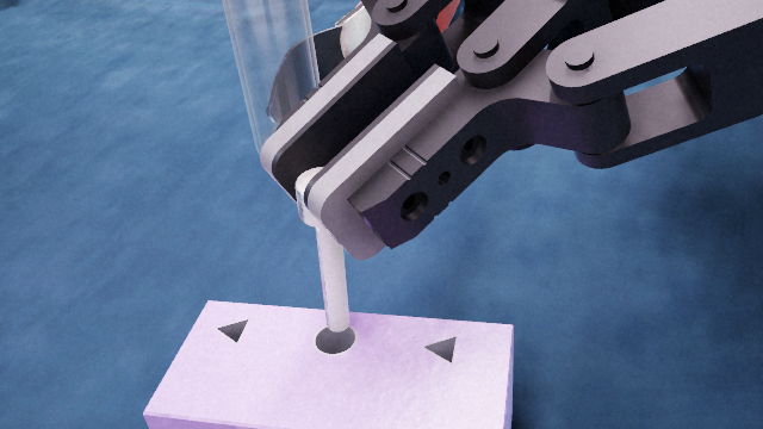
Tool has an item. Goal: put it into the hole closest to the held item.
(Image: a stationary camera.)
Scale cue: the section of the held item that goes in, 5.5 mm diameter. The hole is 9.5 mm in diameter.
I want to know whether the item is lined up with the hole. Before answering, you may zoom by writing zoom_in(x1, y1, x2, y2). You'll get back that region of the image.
zoom_in(250, 200, 450, 400)
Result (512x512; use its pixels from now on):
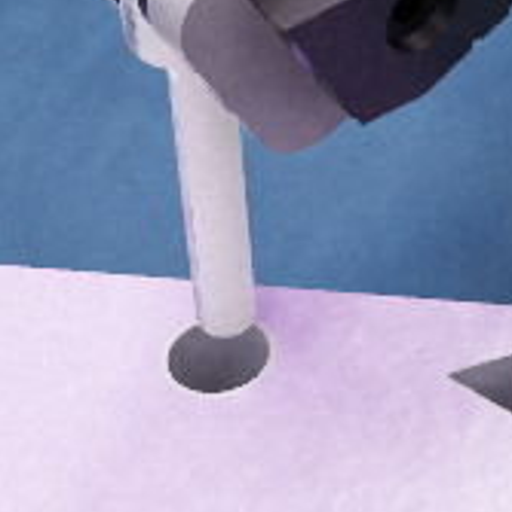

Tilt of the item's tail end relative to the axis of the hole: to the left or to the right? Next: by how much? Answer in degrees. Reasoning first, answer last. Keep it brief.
Leading end at x=226, y=317
20 mm back along its center line: x=209, y=157
If it were straight, that would be at x=196, y=153
The difference has a component of 12.6 px to the right
At about 11.53 px/mm, that's 12.6 / 11.53 = 1.1 mm
Its tail end leans asin(1.1 / 20) = 3° that way, so its leading end points to the left
Final answer: 3° right

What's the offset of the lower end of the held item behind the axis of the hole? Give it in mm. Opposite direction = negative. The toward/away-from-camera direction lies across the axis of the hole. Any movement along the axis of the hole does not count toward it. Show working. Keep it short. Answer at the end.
Leading end at x=226, y=317, hole at x=218, y=354
Gap along the axis ≈ 0.9 mm
Pushed straight in, it lands at x=227, y=324
Its miss has a component of 28.3 px away from the viewer
Scale that way ≈ 7.58 px/mm
Offset = 28.3 / 7.58 = 3.7 mm
Final answer: 3.7
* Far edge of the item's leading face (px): x=222, y=296
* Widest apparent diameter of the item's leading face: 59 px
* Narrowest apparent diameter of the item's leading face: 43 px
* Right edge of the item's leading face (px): x=255, y=312
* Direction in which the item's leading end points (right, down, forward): [0.04, 0.79, 0.61]
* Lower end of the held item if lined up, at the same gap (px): x=217, y=348
